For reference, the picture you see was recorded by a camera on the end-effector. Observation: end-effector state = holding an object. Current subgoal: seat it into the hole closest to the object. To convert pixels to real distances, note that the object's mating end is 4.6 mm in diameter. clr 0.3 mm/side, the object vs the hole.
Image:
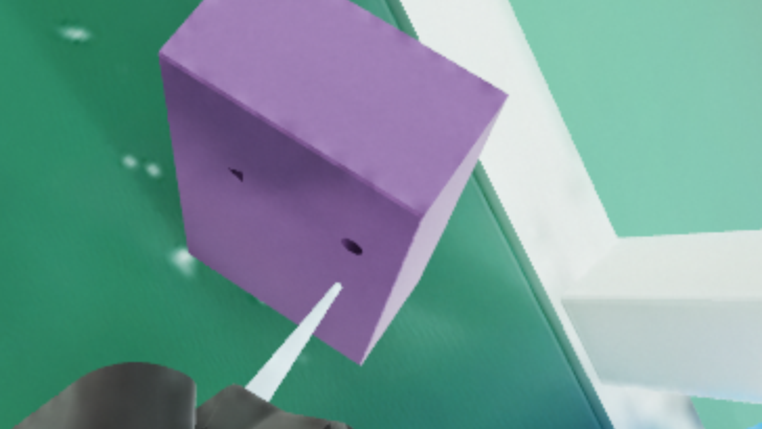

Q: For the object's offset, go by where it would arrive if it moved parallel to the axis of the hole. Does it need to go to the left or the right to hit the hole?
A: left
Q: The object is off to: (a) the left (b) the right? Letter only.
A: b
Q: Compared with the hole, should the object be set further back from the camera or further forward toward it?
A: Further back
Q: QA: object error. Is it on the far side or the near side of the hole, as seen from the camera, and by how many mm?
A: Near side, 4.6 mm
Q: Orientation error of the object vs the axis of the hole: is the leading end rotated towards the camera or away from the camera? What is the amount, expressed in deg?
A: 10° away
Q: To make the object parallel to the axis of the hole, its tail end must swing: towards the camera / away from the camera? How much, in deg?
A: 10° away
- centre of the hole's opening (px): (351, 246)
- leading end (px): (338, 285)
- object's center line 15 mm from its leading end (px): (297, 340)
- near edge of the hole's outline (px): (354, 242)
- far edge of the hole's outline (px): (348, 250)
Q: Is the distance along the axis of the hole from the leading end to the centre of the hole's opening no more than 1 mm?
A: no
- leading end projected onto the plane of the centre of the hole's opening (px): (366, 245)
